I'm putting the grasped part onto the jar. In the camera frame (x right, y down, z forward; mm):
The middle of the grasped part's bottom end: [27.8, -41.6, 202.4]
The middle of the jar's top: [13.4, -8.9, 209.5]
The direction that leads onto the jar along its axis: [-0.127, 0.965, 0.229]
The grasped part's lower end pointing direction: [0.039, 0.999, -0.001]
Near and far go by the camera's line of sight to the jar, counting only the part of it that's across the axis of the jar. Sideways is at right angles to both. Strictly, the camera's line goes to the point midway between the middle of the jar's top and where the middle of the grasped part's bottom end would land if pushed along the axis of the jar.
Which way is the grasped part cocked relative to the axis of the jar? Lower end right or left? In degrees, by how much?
right, 11 deg

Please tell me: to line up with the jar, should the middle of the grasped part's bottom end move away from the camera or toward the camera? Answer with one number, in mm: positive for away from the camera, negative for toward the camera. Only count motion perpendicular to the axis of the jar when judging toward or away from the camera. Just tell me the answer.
-1.8

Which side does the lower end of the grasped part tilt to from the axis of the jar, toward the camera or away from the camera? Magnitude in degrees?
toward, 12 deg

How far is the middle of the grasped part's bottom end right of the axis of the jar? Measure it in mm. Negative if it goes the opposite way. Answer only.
9.8
